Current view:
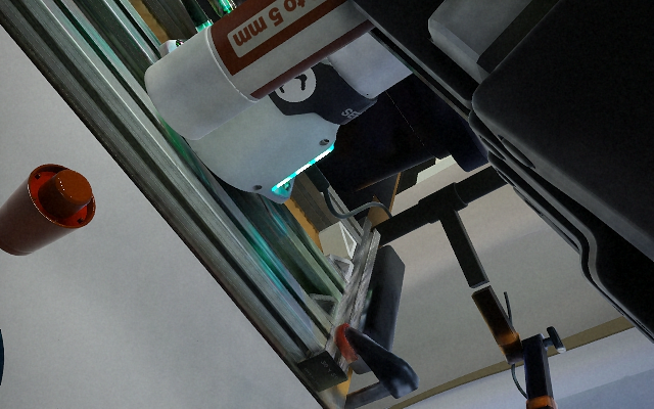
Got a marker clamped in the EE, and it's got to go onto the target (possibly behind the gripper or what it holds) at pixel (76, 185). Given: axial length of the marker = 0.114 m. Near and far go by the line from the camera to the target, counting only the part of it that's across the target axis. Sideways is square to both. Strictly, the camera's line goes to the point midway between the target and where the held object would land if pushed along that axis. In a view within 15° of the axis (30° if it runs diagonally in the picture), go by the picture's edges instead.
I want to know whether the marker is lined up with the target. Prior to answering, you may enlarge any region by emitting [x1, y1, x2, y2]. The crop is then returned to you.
[0, 0, 370, 370]
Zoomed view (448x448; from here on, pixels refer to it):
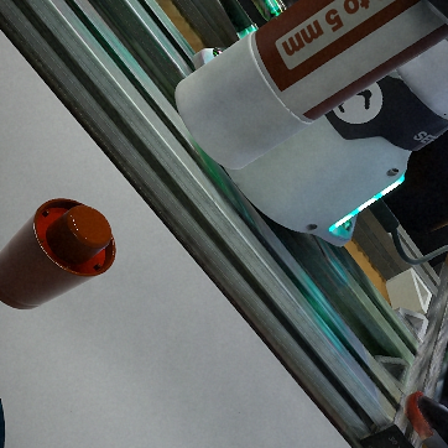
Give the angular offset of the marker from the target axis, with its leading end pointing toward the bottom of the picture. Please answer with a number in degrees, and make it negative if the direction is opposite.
-4
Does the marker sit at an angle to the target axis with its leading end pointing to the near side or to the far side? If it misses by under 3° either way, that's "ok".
Near side
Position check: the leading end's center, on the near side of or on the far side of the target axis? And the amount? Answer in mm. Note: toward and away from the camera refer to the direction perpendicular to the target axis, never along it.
5.5 mm to the near side
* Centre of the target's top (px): (92, 224)
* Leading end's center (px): (211, 125)
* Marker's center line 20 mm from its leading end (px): (301, 66)
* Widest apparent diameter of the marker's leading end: 106 px
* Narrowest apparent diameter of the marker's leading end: 43 px
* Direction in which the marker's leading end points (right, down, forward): [-0.84, 0.45, 0.30]
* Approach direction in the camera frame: [-0.79, 0.45, 0.41]
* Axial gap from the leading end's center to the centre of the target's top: 41.4 mm
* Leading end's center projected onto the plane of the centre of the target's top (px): (74, 233)
